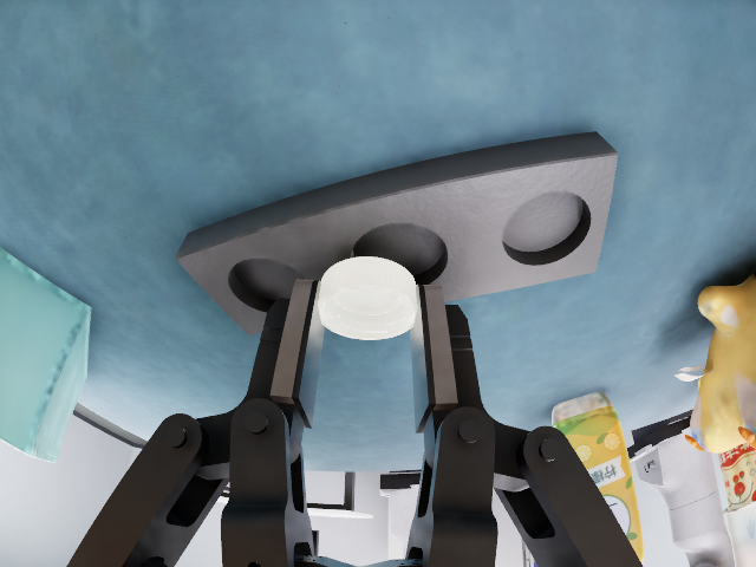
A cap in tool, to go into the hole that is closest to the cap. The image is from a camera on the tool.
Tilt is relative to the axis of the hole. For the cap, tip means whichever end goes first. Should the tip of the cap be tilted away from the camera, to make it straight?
Yes
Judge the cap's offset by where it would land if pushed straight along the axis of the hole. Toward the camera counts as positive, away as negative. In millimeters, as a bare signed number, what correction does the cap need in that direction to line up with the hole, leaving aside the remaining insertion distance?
4.5
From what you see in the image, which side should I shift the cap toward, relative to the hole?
The right
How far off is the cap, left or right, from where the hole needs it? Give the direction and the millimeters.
9.6 mm left
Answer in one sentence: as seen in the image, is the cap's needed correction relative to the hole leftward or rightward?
Its needed correction is rightward.
